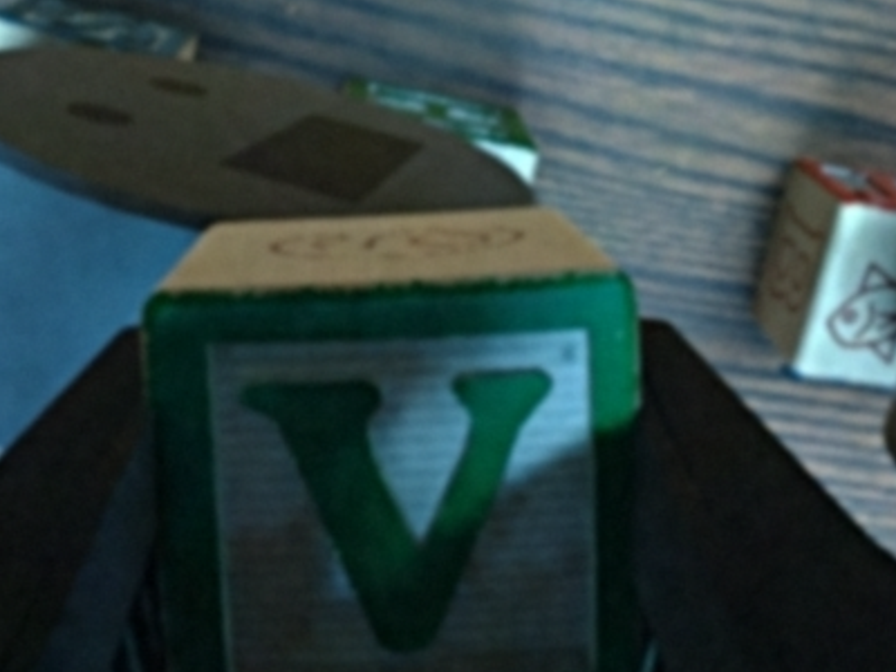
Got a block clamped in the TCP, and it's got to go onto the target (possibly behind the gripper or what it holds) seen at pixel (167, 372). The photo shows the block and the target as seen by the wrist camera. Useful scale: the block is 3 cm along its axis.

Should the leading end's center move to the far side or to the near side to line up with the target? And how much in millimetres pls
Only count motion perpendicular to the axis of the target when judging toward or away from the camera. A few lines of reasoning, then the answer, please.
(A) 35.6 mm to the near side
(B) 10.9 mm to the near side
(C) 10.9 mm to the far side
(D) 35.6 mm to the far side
Leading end at (392, 392), target at (167, 372)
Gap along the axis ≈ 19.8 mm
Pushed straight on, it lands at (389, 308)
Its miss has a component of 103.8 px to the near side
Scale that way ≈ 9.52 px/mm
Offset = 103.8 / 9.52 = 10.9 mm
Answer: C
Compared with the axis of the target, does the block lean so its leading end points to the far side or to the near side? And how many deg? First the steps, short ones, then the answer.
If it were straight, the block would be seen about 24° from end-on
It's seen about 15° from end-on
Its back end leans 24 - 15 = 9° to the near side, so its leading end points to the far side
Answer: Far side, 9 deg
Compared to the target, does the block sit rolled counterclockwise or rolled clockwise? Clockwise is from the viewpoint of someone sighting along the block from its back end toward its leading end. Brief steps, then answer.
Across its leading end, its midline runs from (210, 398) to (573, 380)
Matched to the target, that would run from (213, 354) to (568, 424)
So it's rolled about 15° counterclockwise
Answer: Counterclockwise
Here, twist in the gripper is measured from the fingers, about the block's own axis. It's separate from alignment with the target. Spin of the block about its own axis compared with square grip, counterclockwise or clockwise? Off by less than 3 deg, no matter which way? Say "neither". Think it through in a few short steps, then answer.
Across its leading end, its midline runs from (210, 398) to (573, 380)
Square in the fingers, that would run from (210, 392) to (573, 386)
So it's rolled about 2° counterclockwise
Answer: neither
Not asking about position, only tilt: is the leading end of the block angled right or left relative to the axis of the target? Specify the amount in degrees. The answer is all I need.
Right, 2 deg
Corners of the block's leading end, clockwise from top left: (200, 222), (567, 203), (576, 545), (222, 562)
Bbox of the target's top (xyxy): [58, 200, 287, 528]
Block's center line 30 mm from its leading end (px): (398, 519)
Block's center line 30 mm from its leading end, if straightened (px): (398, 587)
